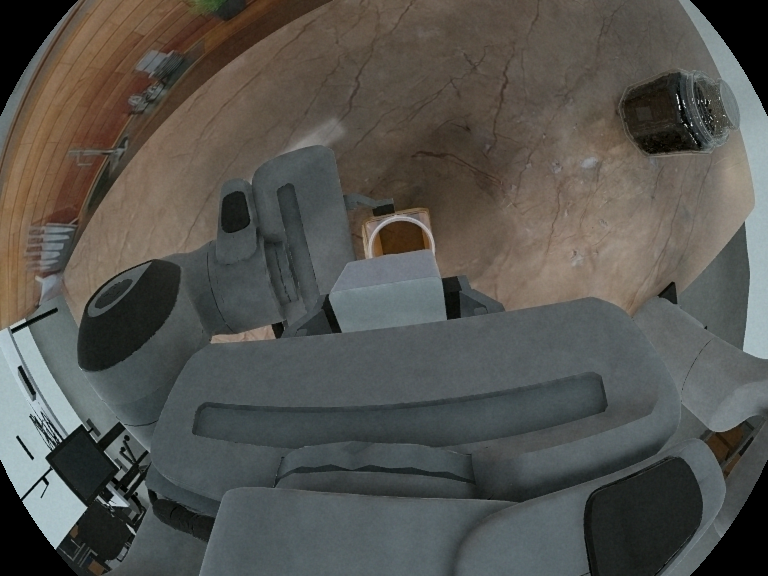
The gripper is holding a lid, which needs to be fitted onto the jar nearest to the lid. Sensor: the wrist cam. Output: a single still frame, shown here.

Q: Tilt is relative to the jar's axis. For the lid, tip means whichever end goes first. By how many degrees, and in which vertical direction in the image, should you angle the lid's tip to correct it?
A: 16° down

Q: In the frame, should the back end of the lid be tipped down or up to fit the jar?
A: up

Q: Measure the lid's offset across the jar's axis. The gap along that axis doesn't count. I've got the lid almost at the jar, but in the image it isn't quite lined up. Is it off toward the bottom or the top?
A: bottom

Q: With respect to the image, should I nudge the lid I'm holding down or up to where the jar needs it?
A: up

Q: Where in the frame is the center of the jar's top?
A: [401, 251]

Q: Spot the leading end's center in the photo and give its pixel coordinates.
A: [396, 292]

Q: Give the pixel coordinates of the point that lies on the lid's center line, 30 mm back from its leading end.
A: [393, 324]

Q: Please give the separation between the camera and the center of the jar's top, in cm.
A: 21.2 cm

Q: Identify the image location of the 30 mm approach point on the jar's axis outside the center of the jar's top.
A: [402, 258]

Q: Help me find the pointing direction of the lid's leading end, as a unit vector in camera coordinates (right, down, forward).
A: [0.08, -0.53, 0.84]

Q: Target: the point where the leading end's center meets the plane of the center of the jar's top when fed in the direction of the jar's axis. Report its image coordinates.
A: [396, 276]
